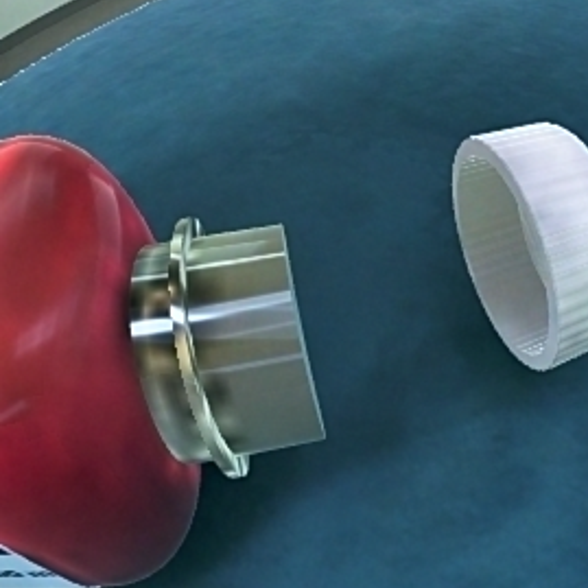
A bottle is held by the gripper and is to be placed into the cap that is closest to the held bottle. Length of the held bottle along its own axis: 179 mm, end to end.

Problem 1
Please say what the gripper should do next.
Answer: Swing the bottle's back end 7.1° toward the bottom of the picture and 2.8° further from the camera, pivoting on its leading end. Shift the bottle 1.6 mm toward the top of the picture and 1.3 mm nearer to the camera. Then push it straight in.
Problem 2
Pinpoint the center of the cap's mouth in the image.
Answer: [496, 257]
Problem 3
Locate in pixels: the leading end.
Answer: [300, 332]
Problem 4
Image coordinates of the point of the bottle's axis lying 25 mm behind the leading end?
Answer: [149, 357]
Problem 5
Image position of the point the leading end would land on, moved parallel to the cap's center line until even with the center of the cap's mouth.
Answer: [497, 267]
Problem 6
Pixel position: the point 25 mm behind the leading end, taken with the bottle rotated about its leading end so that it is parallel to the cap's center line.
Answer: [157, 377]
